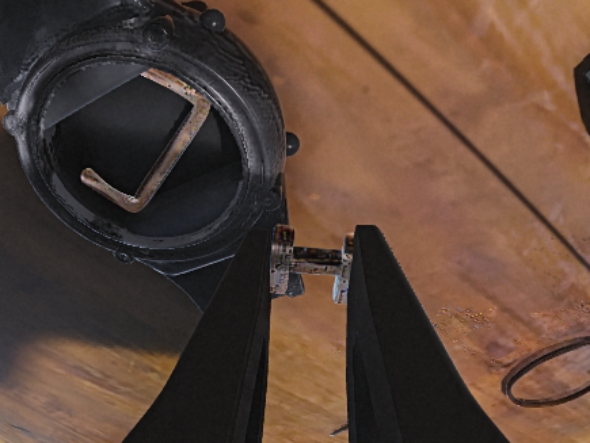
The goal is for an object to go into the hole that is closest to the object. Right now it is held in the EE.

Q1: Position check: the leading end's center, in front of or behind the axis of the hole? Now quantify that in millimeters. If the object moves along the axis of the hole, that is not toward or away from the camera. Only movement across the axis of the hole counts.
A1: Behind, 4 mm
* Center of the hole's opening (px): (134, 164)
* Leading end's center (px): (314, 258)
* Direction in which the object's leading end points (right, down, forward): [-0.03, -0.52, 0.85]
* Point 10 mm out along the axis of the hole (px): (114, 204)
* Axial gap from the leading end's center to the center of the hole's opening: 7 mm
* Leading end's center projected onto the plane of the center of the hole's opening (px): (314, 227)
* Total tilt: 0.4 degrees
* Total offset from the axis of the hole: 32 mm
